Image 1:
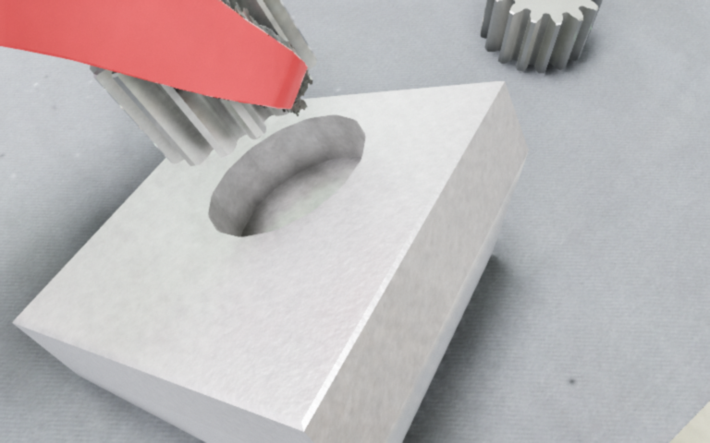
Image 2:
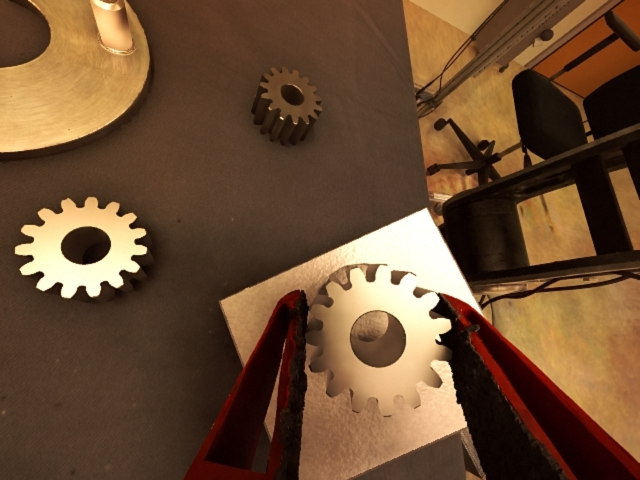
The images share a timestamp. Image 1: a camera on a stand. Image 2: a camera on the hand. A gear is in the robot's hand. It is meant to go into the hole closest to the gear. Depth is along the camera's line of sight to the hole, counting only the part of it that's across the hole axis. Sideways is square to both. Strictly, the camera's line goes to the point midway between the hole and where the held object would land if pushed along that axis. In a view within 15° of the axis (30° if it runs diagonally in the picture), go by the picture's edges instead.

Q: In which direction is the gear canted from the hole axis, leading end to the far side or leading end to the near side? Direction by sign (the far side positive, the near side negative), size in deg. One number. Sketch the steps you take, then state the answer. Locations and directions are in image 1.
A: If it were straight, the gear would be seen about 69° from end-on
It's seen about 67° from end-on
Its tail end leans 69 - 67 = 2° to the near side, so its leading end points to the far side
=> 2

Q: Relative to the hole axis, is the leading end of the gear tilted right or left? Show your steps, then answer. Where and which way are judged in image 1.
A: Leading end at (239, 102)
10 mm back along its center line: (213, 68)
If it were straight, that would be at (215, 67)
The difference has a component of 2.3 px left
At about 4.46 px/mm, that's 2.3 / 4.46 = 0.5 mm
Its tail end leans asin(0.5 / 10) = 3° that way, so its leading end points right
=> Right

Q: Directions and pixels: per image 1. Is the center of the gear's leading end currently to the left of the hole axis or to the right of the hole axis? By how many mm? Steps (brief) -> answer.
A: Leading end at (239, 102), hole at (284, 171)
Gap along the axis ≈ 21.9 mm
Pushed straight in, it lands at (285, 171)
Its miss has a component of 0.2 px right
Scale that way ≈ 3.93 px/mm
Offset = 0.2 / 3.93 = 0.1 mm
=> 0.1 mm right

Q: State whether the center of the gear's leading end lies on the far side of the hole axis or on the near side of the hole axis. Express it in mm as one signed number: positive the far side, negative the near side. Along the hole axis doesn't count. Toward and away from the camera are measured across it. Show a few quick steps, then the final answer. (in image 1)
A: Leading end at (239, 102), hole at (284, 171)
Gap along the axis ≈ 21.9 mm
Pushed straight in, it lands at (285, 171)
Its miss has a component of 0.5 px to the near side
Scale that way ≈ 1.89 px/mm
Offset = 0.5 / 1.89 = 0.3 mm
=> -0.3
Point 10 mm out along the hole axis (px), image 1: (264, 141)
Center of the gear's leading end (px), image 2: (367, 320)
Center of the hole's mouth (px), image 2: (362, 313)
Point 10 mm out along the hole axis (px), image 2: (364, 316)
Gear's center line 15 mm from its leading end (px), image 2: (372, 330)
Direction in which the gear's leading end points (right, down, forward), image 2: [0.05, 0.09, 0.99]
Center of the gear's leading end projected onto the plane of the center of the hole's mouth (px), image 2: (362, 313)

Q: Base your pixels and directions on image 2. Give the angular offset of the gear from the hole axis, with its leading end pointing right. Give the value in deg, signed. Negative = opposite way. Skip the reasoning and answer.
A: -1
